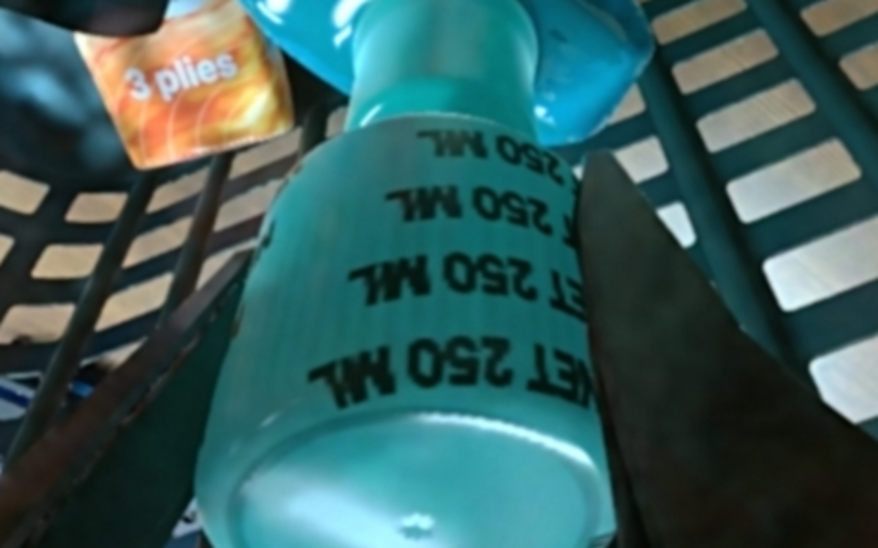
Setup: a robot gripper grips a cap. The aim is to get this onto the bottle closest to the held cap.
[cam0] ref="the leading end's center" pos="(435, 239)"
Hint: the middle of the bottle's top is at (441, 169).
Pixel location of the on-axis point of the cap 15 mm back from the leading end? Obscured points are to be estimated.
(427, 365)

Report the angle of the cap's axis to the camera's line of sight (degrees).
44.0

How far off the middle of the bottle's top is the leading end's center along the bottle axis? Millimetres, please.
15.1 mm

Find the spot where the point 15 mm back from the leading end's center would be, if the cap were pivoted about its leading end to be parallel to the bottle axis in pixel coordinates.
(430, 360)

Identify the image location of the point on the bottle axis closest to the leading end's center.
(437, 258)

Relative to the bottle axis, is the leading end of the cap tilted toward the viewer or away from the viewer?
toward

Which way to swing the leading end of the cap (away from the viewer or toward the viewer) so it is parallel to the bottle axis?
away

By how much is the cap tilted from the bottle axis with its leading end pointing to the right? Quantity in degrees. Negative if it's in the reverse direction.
0.7

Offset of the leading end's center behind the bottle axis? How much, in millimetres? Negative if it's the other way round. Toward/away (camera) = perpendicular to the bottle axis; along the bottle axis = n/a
-2.6
